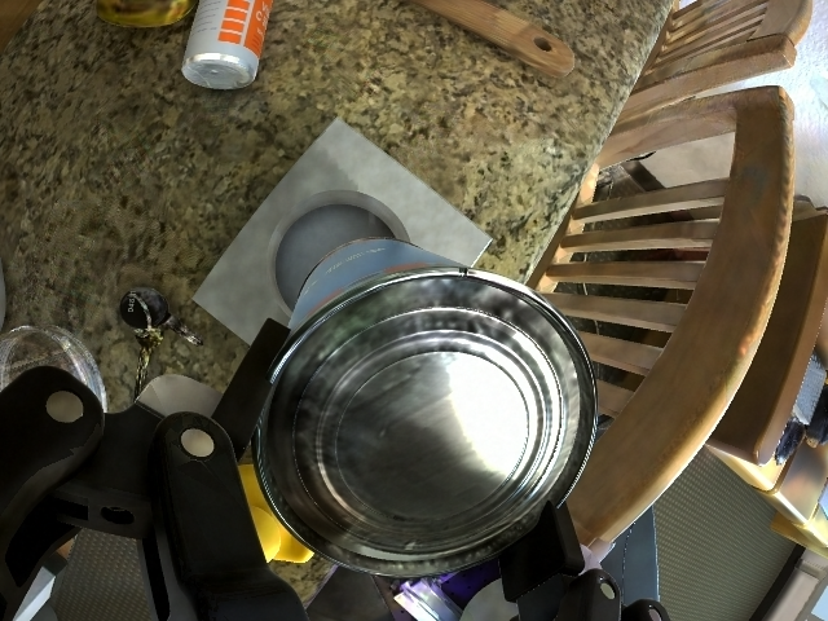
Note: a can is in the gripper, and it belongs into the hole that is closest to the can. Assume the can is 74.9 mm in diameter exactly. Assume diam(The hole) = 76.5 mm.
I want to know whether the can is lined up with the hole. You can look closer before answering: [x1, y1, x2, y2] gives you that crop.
[120, 50, 540, 470]
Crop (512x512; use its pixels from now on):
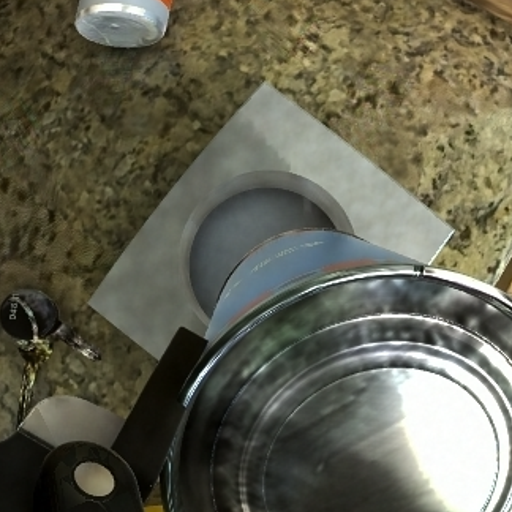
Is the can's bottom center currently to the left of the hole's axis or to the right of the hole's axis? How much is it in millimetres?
Right, 17 mm
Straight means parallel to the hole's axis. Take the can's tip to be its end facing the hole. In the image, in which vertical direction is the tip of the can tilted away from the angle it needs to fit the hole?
Up
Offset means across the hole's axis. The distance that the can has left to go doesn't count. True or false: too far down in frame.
True
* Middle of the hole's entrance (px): [268, 258]
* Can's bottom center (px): [315, 331]
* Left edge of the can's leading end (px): [212, 331]
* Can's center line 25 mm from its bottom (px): [324, 349]
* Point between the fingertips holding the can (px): [347, 437]
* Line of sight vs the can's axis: 15.2 deg
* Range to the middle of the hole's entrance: 22.1 cm
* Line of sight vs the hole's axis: 5.1 deg
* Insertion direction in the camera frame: [-0.19, -0.02, 0.98]
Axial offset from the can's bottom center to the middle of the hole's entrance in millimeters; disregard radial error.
Hard to tell when looking along the axis: probably 26 to 49 mm. A look from the side would help.
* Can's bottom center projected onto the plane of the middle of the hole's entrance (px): [308, 327]
